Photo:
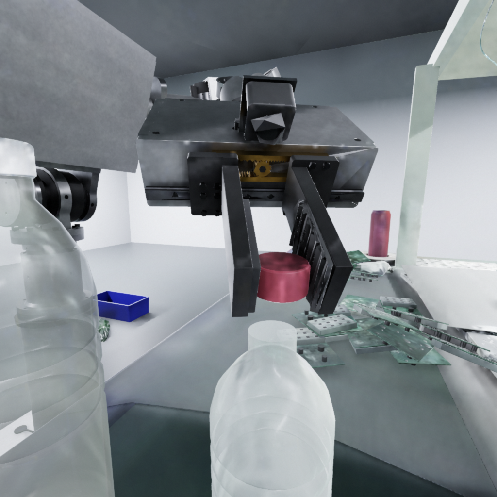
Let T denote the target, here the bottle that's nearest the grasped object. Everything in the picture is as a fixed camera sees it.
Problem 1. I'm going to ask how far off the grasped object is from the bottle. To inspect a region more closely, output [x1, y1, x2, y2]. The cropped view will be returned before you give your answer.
[210, 250, 340, 380]
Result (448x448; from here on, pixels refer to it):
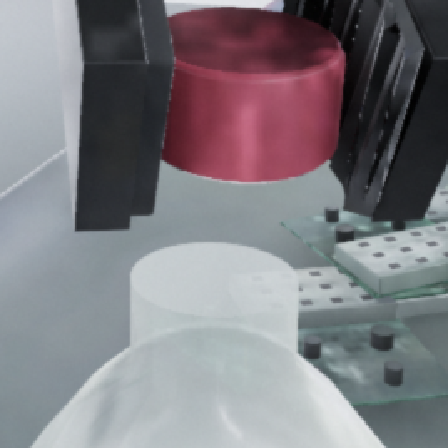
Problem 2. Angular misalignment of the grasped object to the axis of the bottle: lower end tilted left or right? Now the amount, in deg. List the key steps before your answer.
Lower end at (237, 139)
10 mm back along its center line: (241, 67)
If it were straight, that would be at (238, 63)
The difference has a component of 2.7 px right
At about 7.95 px/mm, that's 2.7 / 7.95 = 0.3 mm
Its top leans asin(0.3 / 10) = 2° that way, so its lower end points left
Answer: left, 2°
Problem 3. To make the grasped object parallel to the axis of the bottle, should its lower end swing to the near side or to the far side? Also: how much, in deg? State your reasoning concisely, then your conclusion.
If it were straight, the grasped object would be seen about 72° from end-on
It's seen about 64° from end-on
Its top leans 72 - 64 = 8° to the near side, so its lower end points to the far side
Answer: near side, 8°
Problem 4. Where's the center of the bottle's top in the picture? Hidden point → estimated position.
(213, 276)
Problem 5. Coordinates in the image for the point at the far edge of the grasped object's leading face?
(237, 99)
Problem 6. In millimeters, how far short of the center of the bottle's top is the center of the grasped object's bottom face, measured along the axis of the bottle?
18.4 mm
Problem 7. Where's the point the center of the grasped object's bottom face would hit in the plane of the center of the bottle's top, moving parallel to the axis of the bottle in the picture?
(234, 273)
